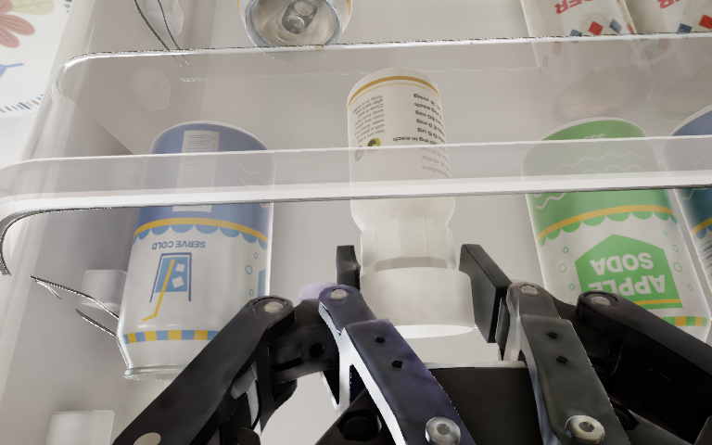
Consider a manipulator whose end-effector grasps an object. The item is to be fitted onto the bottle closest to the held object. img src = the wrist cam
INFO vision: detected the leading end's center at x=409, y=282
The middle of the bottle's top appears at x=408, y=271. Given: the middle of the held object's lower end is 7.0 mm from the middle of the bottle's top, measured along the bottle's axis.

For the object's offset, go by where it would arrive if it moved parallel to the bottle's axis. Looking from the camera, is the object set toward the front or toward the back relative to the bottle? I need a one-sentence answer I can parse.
It is set toward the front.
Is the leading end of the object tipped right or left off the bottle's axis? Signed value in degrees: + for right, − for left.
+1
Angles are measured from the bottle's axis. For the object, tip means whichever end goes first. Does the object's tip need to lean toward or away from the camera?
It needs to lean away from the camera.
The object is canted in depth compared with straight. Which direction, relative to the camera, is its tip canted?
Toward the camera
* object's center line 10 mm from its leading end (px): x=411, y=308
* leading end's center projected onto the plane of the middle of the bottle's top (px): x=408, y=264
